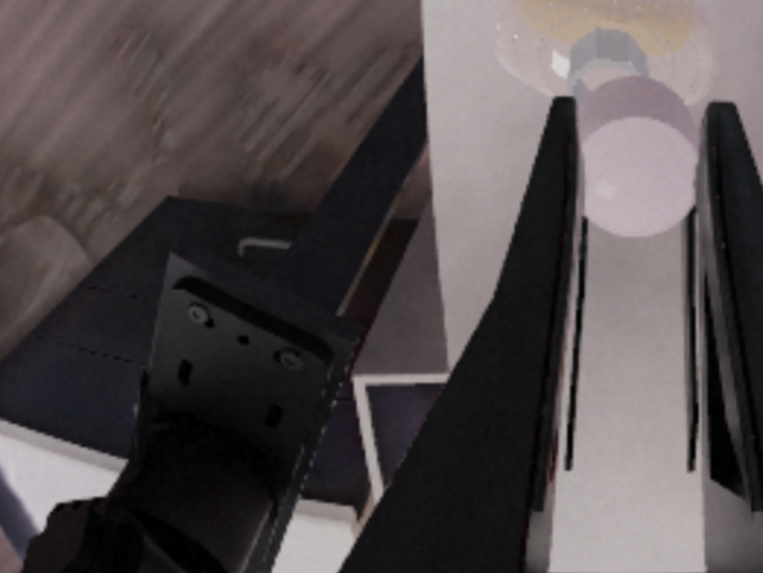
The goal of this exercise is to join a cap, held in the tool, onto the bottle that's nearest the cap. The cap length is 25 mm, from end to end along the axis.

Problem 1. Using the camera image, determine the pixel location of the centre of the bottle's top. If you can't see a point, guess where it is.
[606, 99]

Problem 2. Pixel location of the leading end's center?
[633, 134]

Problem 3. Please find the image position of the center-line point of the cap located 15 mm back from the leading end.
[635, 161]

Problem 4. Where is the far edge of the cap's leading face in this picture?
[634, 191]

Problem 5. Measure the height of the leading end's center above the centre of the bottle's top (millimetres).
11.8

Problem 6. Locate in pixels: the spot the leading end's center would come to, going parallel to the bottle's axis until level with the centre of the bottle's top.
[631, 109]

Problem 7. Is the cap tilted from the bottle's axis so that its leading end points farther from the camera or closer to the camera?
farther

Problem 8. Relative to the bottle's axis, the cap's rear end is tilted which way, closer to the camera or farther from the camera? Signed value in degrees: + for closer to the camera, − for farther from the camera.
8

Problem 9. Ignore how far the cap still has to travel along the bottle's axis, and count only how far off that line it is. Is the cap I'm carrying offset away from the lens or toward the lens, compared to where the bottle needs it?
It's offset away from the lens.
